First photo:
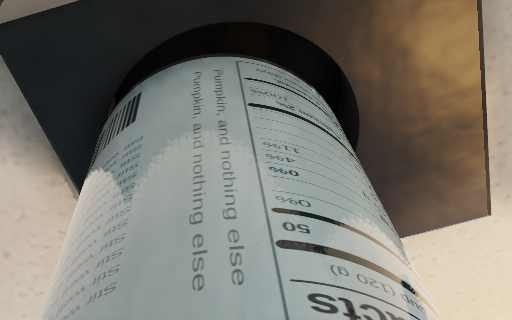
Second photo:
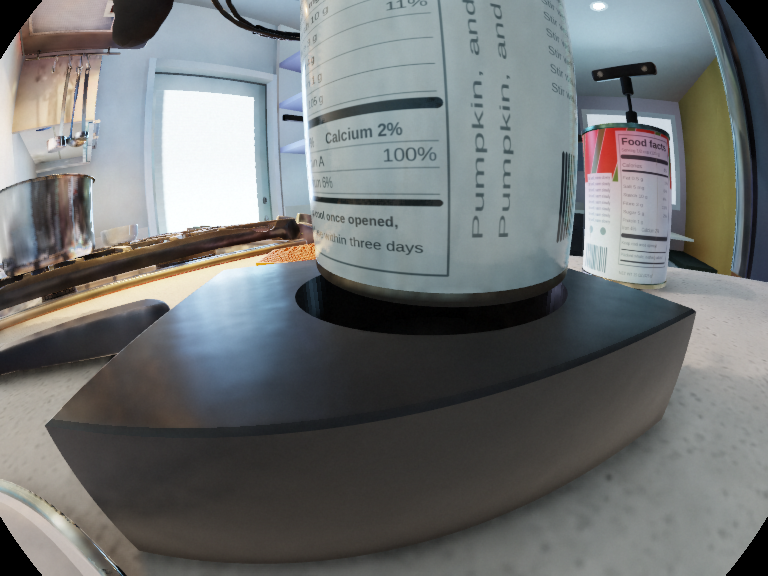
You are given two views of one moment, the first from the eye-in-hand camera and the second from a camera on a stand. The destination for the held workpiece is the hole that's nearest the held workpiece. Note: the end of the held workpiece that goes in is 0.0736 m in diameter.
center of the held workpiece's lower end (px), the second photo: (442, 251)
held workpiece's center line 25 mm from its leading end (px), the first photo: (226, 221)
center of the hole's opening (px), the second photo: (431, 280)
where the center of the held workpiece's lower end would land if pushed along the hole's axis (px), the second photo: (442, 273)
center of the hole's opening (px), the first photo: (235, 141)
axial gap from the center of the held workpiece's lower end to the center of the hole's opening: 6.7 mm

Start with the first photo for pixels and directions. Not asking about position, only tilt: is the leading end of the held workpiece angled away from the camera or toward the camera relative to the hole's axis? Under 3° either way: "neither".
away
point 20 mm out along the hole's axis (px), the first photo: (241, 181)
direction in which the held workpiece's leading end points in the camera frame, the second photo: [0.05, 0.92, 0.40]

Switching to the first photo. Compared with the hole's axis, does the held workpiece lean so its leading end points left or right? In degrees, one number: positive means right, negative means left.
0.2
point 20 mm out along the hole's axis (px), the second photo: (429, 207)
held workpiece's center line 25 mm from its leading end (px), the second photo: (442, 166)
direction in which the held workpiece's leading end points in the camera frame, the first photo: [-0.09, -0.45, 0.89]

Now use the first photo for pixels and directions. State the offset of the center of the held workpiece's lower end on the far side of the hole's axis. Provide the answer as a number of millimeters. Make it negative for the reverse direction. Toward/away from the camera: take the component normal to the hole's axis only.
6.9

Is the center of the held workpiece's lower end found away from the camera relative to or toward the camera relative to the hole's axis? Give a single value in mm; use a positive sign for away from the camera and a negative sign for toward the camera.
6.9
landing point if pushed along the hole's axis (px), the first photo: (221, 161)
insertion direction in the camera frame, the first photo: [-0.10, -0.57, 0.82]
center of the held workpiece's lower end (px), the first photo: (223, 175)
